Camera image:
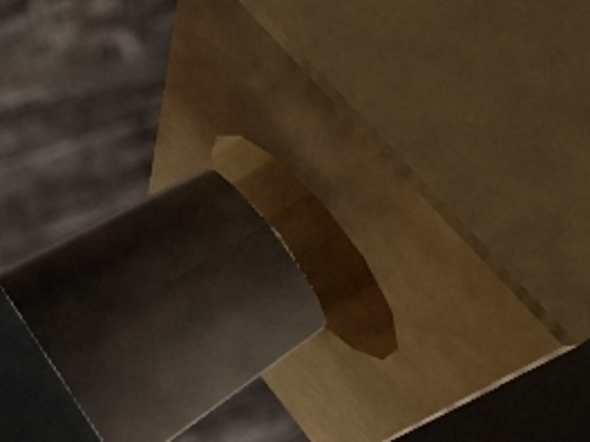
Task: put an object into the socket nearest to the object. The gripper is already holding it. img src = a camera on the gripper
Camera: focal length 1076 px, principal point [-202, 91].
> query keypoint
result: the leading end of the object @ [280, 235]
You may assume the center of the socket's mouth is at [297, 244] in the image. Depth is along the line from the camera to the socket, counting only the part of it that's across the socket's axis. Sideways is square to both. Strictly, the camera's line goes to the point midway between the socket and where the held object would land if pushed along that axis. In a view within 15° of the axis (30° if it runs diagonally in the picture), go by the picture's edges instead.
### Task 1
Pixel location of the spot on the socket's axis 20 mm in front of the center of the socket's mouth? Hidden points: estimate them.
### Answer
[130, 348]
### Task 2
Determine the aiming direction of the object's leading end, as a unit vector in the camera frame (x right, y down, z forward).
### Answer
[0.83, -0.55, -0.09]
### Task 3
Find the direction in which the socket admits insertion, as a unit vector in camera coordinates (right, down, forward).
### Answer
[0.85, -0.52, 0.02]
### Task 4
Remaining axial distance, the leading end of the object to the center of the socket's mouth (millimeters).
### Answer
3 mm
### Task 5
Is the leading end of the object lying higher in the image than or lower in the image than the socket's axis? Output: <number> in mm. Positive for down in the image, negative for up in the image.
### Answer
-2
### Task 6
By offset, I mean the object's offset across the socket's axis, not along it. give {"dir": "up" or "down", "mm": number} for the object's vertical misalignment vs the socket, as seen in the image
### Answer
{"dir": "up", "mm": 2}
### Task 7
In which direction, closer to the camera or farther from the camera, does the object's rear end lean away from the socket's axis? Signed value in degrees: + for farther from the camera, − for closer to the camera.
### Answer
+6
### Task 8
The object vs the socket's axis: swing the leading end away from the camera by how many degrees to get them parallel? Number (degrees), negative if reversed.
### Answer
+6
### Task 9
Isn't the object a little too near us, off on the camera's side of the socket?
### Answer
Yes
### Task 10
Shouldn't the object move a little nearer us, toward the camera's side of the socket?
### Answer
No
